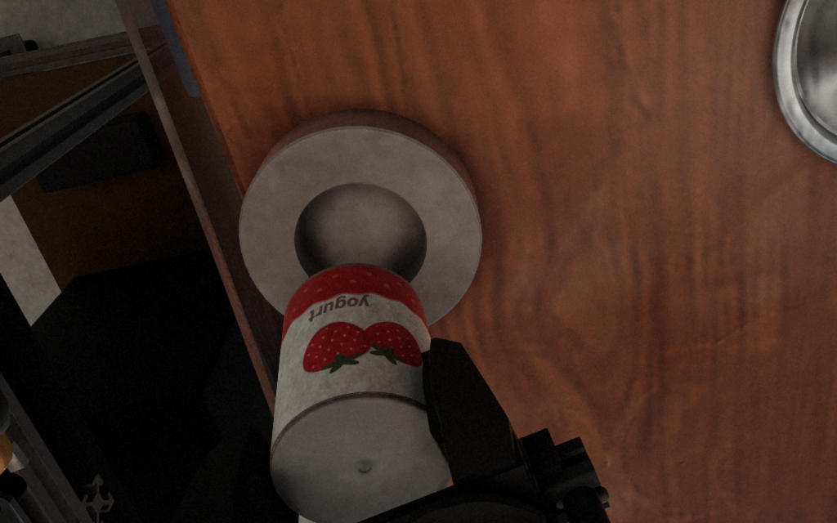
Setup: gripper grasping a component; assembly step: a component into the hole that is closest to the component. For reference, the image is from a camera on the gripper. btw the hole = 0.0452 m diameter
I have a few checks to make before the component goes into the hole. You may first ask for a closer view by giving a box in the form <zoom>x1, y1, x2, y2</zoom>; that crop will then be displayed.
<zoom>140, 73, 590, 523</zoom>
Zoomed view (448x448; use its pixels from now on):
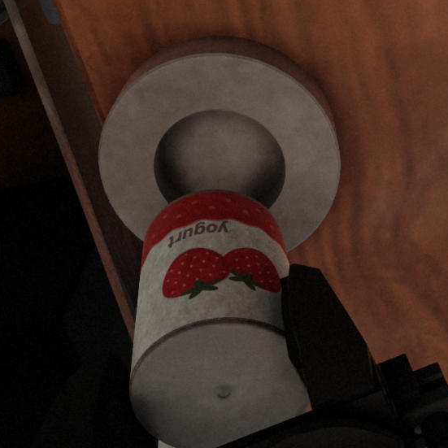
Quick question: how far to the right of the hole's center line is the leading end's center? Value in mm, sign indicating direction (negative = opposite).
1.9
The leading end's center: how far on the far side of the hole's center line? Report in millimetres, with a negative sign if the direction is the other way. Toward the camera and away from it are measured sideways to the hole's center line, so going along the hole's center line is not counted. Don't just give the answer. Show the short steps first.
Leading end at (213, 247), hole at (219, 170)
Gap along the axis ≈ 28.6 mm
Pushed straight in, it lands at (220, 202)
Its miss has a component of 30.7 px further from the camera
Scale that way ≈ 2.51 px/mm
Offset = 30.7 / 2.51 = 12.2 mm
Answer: 12.2
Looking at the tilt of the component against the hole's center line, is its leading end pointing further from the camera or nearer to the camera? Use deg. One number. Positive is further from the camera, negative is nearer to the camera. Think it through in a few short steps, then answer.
Leading end at (213, 247)
50 mm back along its center line: (221, 363)
If it were straight, that would be at (197, 359)
The difference has a component of 1.2 px further from the camera
At about 2.99 px/mm, that's 1.2 / 2.99 = 0.4 mm
Its rear end leans asin(0.4 / 50) = 0° that way
Answer: 0
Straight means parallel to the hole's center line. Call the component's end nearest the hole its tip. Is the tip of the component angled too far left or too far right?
Too far left
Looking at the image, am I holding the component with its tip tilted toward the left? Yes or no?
Yes
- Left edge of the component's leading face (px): (144, 242)
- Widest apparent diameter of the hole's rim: 132 px
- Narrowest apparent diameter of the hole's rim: 116 px
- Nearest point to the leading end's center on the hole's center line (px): (212, 213)
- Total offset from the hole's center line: 12.4 mm
